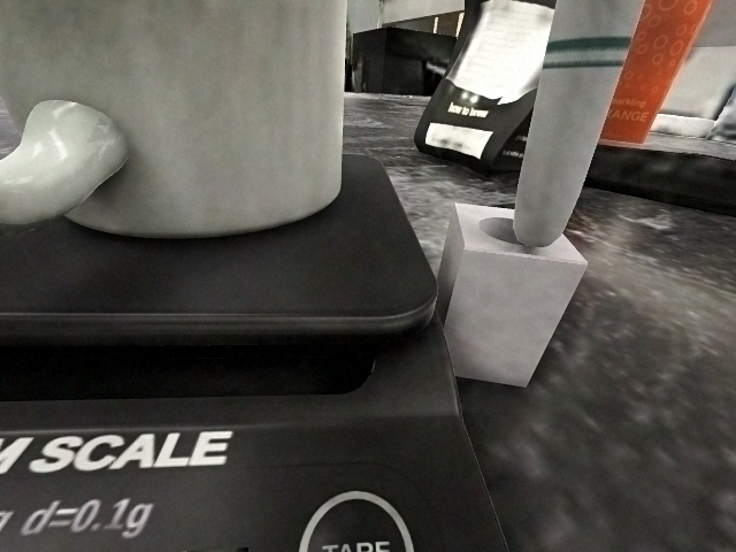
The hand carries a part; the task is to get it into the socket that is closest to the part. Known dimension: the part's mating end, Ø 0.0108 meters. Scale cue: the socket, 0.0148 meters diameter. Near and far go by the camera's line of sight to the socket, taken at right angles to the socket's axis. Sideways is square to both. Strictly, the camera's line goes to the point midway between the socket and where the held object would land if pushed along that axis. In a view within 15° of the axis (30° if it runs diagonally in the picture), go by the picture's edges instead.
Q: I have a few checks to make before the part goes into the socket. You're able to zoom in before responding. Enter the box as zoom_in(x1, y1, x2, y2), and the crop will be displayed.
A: zoom_in(320, 20, 680, 380)
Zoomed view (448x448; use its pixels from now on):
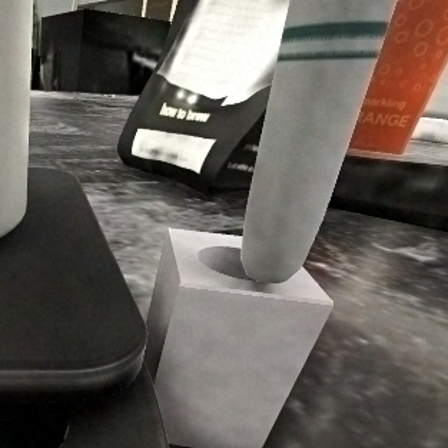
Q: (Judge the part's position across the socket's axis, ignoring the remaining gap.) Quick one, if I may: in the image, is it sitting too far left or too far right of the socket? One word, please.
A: right
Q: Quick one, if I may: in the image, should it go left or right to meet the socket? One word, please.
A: left
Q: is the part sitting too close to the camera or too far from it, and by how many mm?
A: too close to the camera, 6.9 mm
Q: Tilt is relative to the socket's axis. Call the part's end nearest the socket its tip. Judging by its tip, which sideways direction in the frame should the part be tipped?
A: Left
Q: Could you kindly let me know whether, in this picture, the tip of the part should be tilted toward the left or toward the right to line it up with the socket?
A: The tip should be tilted toward the left.
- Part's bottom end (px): (265, 278)
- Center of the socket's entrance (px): (239, 262)
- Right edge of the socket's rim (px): (283, 273)
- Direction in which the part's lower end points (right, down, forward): [0.02, 0.85, 0.52]
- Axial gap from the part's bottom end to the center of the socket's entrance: 1.0 mm
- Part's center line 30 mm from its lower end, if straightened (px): (349, 58)
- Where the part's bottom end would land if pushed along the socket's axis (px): (263, 283)
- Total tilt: 5.2°
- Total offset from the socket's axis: 8.4 mm
